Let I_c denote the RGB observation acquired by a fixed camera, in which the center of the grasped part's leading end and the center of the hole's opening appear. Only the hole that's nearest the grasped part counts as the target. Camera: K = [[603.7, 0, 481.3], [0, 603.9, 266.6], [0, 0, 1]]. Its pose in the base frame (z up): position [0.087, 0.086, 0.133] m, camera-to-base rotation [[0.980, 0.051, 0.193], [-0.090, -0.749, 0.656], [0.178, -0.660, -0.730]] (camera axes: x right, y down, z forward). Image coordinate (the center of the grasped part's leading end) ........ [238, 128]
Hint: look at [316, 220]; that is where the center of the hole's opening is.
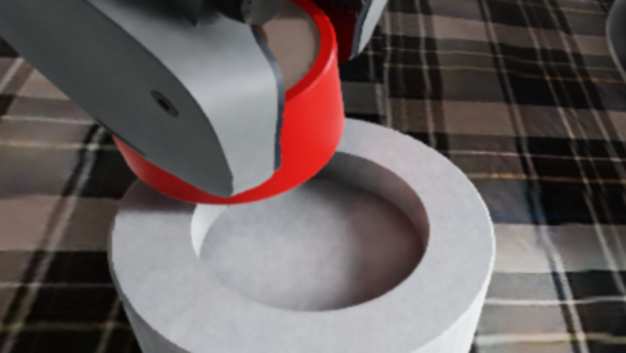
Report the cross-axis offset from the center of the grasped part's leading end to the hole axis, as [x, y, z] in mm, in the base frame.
[20.8, -26.2, 0.0]
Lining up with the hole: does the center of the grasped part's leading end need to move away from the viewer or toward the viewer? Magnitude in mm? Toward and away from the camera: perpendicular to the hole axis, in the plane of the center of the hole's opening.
29.6 mm toward
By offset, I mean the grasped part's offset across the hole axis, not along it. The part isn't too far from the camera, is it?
Yes, it is.
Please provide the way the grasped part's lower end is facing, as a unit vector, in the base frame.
[0.10, 0.12, -0.99]
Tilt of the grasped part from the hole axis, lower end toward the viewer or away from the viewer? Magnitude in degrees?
6° away
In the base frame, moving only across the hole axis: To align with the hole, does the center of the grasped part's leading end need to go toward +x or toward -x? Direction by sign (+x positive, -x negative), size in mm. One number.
20.8
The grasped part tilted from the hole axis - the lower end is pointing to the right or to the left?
right
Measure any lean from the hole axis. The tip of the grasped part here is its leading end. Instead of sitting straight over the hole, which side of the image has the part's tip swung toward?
Right
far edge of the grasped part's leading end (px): [234, 63]
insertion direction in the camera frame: [-0.18, 0.66, 0.73]
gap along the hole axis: 4.4 mm
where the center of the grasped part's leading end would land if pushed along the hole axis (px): [240, 142]
